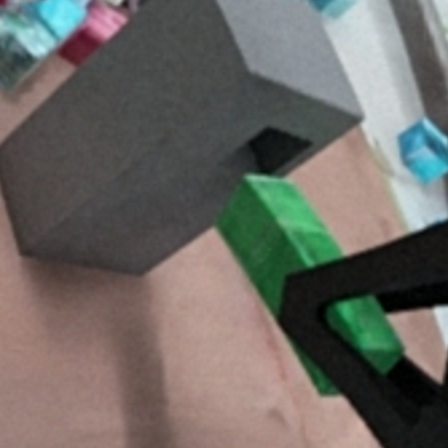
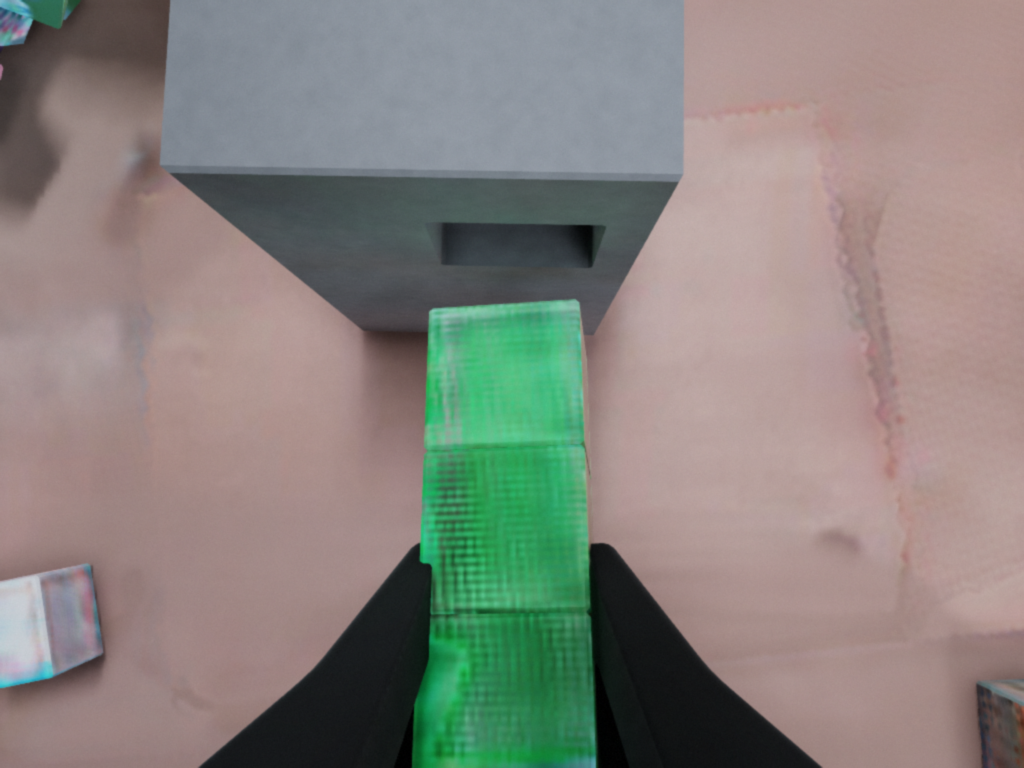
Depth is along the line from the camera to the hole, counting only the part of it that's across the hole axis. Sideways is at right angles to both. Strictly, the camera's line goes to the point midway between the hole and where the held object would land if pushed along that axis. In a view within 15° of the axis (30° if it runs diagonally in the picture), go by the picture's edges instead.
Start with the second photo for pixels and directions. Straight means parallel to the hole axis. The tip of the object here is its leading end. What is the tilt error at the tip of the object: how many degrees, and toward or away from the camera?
16° away from the camera
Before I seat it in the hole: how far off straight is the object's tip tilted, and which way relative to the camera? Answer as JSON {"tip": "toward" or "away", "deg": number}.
{"tip": "away", "deg": 16}
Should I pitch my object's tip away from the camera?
No.
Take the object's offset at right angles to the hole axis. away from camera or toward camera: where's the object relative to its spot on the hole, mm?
away from camera, 10 mm
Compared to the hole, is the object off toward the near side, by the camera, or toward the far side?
Toward the far side, 10 mm.
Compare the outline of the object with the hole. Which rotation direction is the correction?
Clockwise
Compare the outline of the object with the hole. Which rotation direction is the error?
Counterclockwise
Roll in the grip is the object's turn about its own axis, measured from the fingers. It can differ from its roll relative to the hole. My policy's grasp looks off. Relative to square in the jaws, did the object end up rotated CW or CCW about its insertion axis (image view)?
CCW
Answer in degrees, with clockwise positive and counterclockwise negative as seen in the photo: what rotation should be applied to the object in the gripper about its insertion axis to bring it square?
+7°
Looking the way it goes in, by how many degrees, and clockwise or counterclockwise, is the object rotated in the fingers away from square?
It's rotated 7° counterclockwise away from square.
